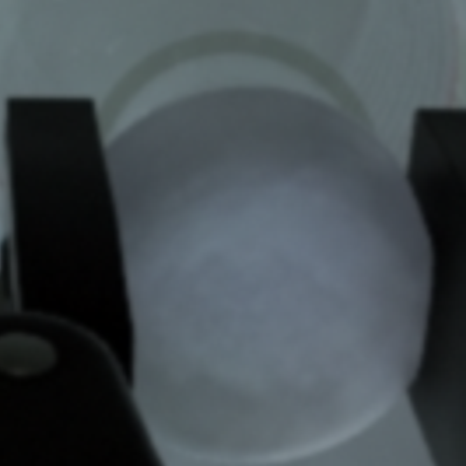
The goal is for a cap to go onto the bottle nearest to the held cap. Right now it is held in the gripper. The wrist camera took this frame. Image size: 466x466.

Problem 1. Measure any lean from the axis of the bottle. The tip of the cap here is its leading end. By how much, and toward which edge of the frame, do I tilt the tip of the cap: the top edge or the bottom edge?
16° toward the bottom edge
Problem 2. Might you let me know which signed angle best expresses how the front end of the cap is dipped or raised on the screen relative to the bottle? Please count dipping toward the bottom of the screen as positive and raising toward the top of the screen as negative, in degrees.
-16°
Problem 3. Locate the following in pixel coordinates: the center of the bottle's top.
(236, 203)
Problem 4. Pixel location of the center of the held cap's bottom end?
(239, 243)
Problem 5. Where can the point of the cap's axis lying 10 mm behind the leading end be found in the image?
(256, 308)
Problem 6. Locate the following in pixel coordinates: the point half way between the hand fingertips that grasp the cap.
(241, 214)
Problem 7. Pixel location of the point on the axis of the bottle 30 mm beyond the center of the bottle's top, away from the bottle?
(254, 290)
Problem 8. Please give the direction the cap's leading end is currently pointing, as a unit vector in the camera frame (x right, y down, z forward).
[0.01, -0.39, 0.92]
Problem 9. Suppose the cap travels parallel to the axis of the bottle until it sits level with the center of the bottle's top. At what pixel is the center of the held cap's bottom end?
(230, 200)
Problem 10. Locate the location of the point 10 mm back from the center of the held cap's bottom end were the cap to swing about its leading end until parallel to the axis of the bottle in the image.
(245, 274)
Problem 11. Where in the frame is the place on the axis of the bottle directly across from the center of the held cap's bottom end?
(245, 247)
